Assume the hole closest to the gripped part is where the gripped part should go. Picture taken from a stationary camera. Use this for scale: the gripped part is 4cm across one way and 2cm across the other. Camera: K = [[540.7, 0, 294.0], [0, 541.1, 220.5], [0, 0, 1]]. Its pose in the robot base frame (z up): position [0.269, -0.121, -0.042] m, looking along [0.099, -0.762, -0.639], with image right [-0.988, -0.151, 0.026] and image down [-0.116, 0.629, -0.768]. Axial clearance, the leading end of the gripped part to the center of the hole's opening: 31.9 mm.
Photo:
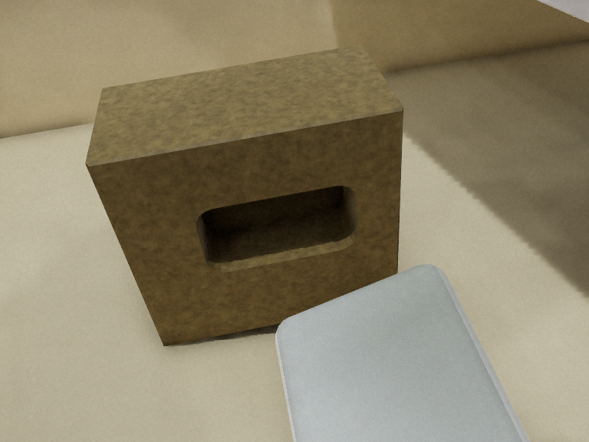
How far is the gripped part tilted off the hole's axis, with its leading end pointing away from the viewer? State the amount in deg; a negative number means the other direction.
-3.7

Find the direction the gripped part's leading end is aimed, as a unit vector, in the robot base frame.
[0.33, -0.94, 0.06]

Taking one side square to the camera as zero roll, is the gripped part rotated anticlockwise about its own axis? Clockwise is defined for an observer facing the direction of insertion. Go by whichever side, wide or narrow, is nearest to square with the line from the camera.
Yes

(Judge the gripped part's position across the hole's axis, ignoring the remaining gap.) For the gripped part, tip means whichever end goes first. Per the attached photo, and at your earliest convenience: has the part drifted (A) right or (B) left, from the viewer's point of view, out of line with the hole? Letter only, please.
A

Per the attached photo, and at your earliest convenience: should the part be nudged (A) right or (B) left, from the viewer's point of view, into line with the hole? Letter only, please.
B

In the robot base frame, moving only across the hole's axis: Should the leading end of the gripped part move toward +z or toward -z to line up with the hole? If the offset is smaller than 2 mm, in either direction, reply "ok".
-z

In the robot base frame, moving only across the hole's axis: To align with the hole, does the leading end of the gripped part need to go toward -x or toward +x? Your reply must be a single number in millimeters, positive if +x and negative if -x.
13.4

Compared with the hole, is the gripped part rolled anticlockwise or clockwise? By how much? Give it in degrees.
17.4° anticlockwise

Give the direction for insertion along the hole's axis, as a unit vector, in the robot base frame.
[0.31, -0.95, 0.00]
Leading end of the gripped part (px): (361, 306)
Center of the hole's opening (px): (280, 230)
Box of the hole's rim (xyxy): [191, 182, 358, 275]
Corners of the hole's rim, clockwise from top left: (191, 212), (356, 182), (358, 246), (209, 275)
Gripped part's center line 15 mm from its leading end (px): (380, 363)
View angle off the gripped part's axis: 55.2°
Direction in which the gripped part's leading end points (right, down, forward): [-0.18, -0.68, 0.71]
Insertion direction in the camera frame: [-0.17, -0.63, 0.75]
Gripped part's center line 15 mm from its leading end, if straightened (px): (380, 361)
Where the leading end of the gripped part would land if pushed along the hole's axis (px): (330, 218)
